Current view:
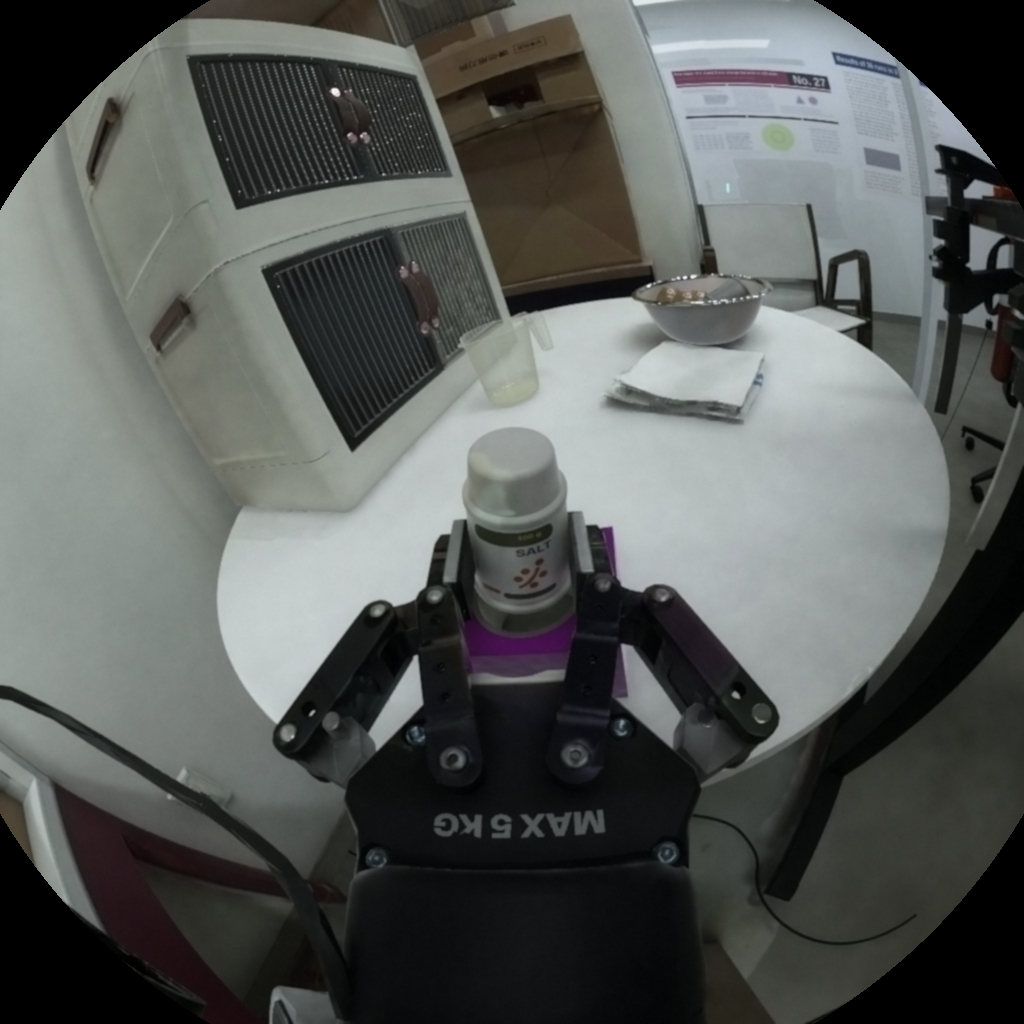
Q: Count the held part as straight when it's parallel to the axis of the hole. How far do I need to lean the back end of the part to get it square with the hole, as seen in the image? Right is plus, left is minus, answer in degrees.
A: -10°
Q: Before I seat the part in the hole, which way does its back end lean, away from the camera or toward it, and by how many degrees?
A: Toward the camera, by 7 degrees.
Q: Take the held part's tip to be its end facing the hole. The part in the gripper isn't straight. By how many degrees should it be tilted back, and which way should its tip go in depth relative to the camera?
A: 7°, tip toward the camera
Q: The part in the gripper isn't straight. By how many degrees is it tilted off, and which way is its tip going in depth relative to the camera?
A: 7°, tip away from the camera
